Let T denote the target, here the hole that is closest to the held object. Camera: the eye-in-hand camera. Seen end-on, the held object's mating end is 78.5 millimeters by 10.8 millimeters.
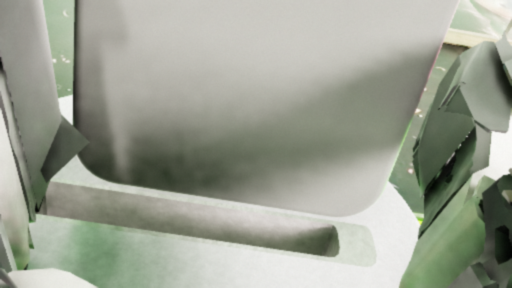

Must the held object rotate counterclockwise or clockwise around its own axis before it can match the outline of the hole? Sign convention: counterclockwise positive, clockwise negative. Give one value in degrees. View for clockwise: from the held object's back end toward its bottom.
-1
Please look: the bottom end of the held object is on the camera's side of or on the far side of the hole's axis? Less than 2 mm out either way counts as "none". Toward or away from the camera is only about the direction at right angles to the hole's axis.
Far side
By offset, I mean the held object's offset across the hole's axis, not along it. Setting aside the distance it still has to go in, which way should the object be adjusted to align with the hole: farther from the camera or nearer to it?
Nearer
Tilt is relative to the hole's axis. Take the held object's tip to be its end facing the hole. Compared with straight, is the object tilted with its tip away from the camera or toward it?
It's tilted with its tip toward the camera.
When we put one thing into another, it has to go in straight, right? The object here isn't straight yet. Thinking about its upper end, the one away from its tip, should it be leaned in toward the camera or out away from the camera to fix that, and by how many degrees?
In toward the camera, 6 degrees.
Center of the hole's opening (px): (189, 218)
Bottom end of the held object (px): (227, 193)
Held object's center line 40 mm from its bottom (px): (256, 50)
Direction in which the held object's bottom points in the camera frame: [-0.19, 0.85, 0.49]
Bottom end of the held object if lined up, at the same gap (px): (191, 204)
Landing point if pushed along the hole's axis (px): (224, 207)
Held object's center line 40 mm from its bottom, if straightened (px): (254, 57)
